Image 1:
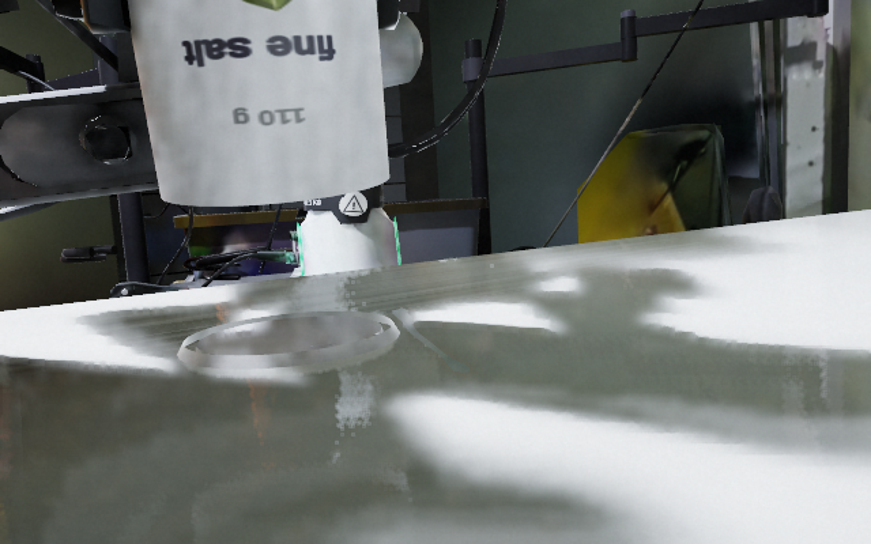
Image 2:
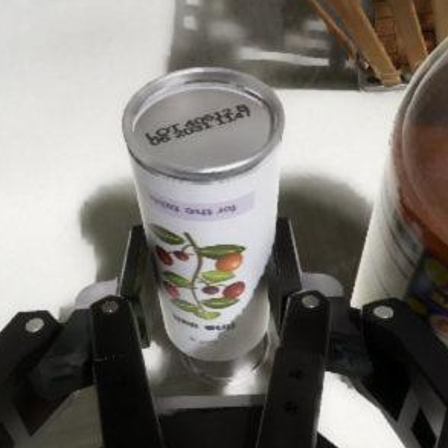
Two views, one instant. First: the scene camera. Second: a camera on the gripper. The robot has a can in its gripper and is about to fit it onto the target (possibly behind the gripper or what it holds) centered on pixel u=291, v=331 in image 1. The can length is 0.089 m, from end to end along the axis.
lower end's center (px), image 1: (279, 184)
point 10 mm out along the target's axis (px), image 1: (287, 278)
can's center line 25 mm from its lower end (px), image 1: (260, 39)
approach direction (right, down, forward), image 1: [0.06, 0.99, 0.12]
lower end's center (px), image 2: (216, 315)
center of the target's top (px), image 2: (224, 340)
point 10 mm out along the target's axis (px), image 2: (221, 331)
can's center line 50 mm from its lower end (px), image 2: (210, 225)
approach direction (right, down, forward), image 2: [0.08, 0.39, 0.92]
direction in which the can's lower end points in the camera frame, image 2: [0.01, 0.54, 0.84]
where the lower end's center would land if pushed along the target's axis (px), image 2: (223, 341)
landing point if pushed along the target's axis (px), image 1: (291, 331)

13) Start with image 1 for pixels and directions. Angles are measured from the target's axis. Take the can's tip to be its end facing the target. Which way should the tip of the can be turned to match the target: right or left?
Left

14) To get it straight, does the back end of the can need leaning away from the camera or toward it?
Away from the camera

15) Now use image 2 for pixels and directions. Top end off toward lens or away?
away
